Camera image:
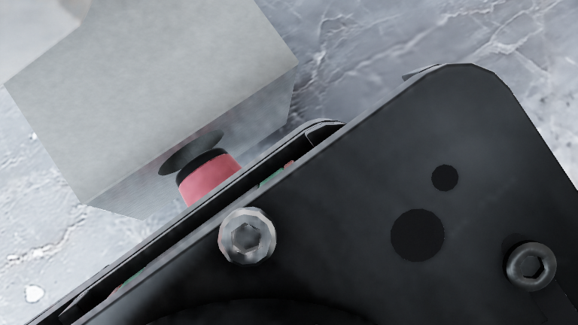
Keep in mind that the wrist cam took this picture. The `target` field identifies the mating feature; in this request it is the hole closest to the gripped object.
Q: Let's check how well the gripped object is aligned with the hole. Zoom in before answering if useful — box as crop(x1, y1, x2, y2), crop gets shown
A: crop(140, 100, 270, 230)
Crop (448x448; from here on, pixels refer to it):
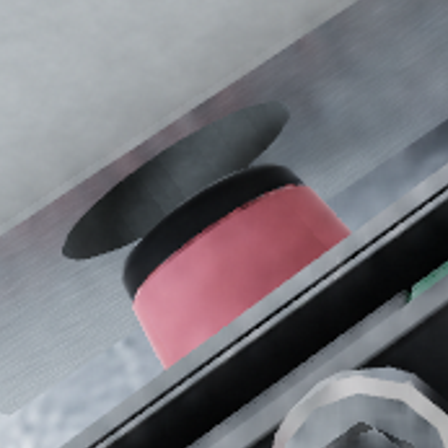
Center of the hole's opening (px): [179, 181]
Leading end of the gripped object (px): [195, 209]
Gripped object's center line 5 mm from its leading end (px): [226, 253]
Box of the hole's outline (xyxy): [62, 100, 290, 260]
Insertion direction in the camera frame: [-0.58, -0.81, 0.11]
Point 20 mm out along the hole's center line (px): [304, 362]
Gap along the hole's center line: 2 mm
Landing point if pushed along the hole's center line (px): [180, 187]
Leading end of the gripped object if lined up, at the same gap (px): [194, 203]
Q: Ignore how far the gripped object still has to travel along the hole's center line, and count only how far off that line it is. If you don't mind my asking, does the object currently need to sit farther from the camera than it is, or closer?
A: closer
